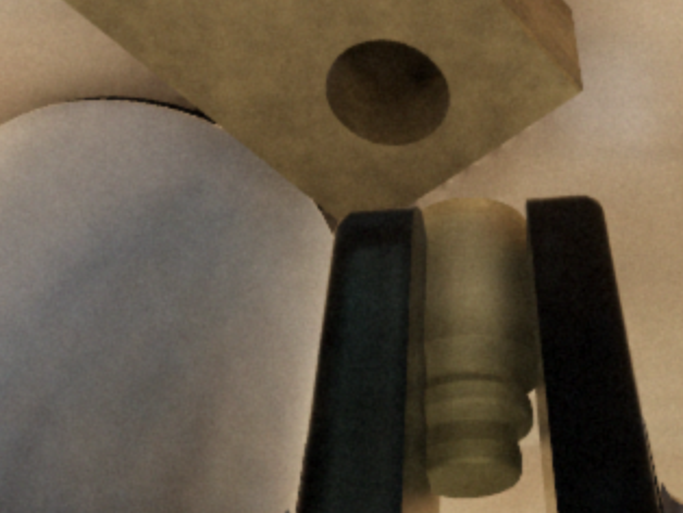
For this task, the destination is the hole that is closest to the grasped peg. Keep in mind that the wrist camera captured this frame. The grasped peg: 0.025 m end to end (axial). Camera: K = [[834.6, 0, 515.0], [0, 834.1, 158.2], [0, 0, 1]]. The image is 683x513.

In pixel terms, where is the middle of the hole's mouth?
x=387, y=95
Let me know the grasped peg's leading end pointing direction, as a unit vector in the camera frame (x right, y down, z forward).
[-0.06, -0.75, 0.66]
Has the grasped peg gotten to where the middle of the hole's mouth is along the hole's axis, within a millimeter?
no
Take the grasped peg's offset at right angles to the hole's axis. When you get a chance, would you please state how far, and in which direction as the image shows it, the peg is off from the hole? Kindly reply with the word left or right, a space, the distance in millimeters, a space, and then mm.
right 11 mm
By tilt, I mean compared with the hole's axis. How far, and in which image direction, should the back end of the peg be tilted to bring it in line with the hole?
5° to the left
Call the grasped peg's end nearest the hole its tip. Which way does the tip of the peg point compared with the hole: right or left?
Left
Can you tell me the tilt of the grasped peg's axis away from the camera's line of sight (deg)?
54 deg
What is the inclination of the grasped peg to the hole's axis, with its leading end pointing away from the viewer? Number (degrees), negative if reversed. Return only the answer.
-11
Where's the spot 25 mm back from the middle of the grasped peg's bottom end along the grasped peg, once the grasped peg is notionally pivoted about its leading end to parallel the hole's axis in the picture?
x=456, y=454
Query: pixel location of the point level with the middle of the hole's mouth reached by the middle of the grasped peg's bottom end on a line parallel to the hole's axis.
x=474, y=98
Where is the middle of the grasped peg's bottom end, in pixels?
x=467, y=235
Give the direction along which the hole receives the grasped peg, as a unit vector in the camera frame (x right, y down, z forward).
[-0.01, -0.60, 0.80]
